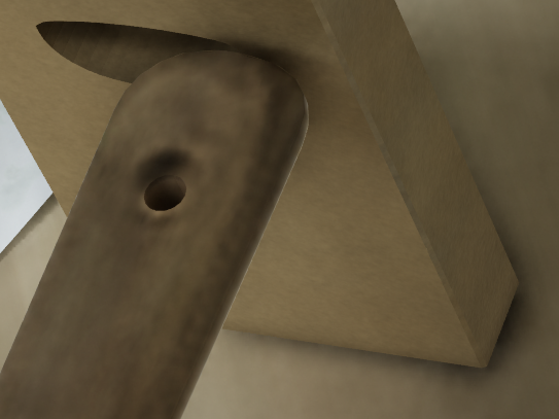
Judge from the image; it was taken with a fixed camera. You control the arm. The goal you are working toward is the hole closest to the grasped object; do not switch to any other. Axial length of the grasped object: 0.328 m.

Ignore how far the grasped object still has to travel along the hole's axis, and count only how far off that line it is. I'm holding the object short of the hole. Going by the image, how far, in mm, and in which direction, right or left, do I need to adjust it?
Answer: 13 mm, left
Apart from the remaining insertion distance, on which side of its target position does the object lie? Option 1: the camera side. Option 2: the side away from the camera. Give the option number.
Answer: 1
